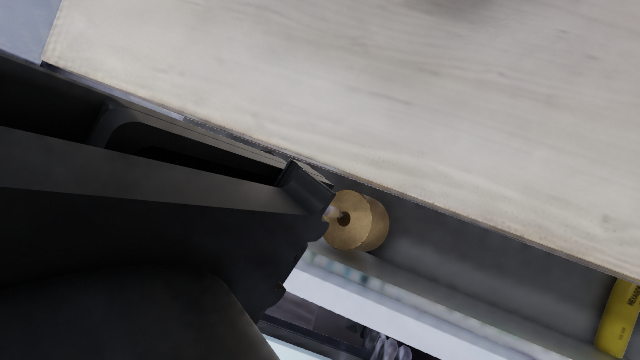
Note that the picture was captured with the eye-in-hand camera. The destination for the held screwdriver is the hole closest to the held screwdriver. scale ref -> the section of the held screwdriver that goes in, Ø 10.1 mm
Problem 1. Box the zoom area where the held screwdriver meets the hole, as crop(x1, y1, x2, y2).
crop(310, 180, 410, 280)
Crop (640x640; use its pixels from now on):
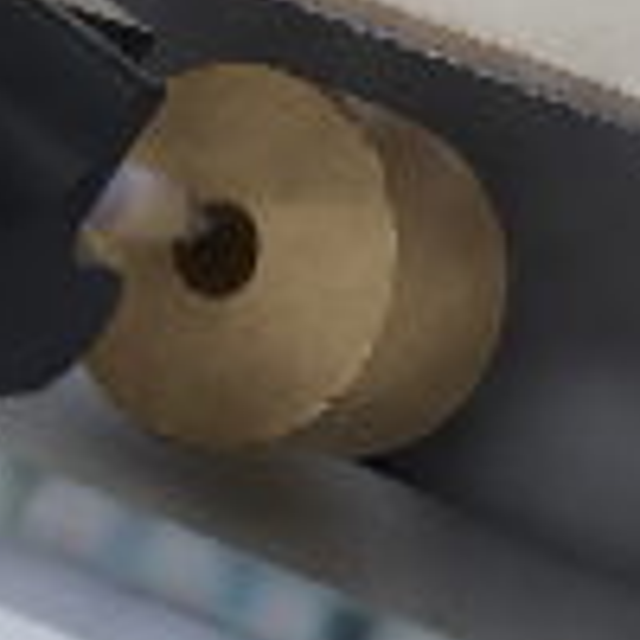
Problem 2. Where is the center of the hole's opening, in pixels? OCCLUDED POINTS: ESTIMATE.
[216, 249]
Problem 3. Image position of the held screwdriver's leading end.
[208, 223]
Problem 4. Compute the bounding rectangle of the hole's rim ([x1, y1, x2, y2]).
[174, 200, 259, 299]
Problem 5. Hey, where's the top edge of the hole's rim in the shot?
[227, 200]
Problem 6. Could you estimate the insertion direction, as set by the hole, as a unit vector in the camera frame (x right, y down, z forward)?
[0.59, 0.24, 0.77]
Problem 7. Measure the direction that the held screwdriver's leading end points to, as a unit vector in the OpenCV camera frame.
[0.58, 0.24, 0.78]
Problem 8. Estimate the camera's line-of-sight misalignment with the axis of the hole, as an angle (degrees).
32
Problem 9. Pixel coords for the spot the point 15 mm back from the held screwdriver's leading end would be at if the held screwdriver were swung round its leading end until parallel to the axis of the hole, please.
[150, 208]
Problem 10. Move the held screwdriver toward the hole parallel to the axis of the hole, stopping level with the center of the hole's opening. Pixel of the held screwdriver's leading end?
[209, 224]
